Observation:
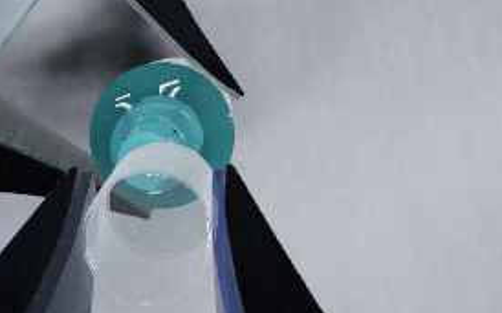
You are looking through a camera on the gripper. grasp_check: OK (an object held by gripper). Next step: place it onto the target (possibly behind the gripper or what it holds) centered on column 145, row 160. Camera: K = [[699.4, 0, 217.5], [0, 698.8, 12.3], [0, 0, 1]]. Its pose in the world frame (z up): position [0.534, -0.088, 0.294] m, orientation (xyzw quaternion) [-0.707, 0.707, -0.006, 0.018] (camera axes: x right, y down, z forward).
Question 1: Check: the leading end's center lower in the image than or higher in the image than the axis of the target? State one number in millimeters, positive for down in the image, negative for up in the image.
-1.9
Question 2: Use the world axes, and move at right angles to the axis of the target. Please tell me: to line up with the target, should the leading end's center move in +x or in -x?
-x
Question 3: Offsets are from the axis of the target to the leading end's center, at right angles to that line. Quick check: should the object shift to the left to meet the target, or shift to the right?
It should shift to the left.
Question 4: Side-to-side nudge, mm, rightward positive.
-9.2 mm
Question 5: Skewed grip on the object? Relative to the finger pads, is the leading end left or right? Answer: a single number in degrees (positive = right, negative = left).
0
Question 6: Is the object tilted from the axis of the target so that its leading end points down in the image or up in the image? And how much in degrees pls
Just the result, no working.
Down, 1°
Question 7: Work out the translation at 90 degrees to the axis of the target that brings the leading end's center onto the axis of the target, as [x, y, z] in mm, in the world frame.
[-1.9, 9.2, 0.0]
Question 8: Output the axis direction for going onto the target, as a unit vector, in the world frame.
[0.00, 0.00, -1.00]
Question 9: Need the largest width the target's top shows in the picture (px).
59 px
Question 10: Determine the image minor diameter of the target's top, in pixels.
57 px
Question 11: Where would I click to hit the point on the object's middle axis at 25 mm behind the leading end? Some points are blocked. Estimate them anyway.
(148, 238)
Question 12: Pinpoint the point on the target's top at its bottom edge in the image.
(145, 190)
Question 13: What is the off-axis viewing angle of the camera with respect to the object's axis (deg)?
13°
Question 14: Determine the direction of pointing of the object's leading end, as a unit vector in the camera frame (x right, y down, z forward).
[0.01, 0.05, 1.00]
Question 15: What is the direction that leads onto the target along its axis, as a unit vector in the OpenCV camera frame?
[0.02, 0.03, 1.00]
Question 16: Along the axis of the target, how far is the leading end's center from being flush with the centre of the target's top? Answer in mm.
Hard to tell from nearly end-on: about 41 to 60 mm. A side view would help.
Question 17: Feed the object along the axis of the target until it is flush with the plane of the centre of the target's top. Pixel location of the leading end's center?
(181, 153)
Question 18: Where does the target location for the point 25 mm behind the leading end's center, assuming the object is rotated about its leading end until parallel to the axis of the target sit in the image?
(146, 240)
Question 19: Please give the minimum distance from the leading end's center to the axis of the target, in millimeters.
9.4 mm
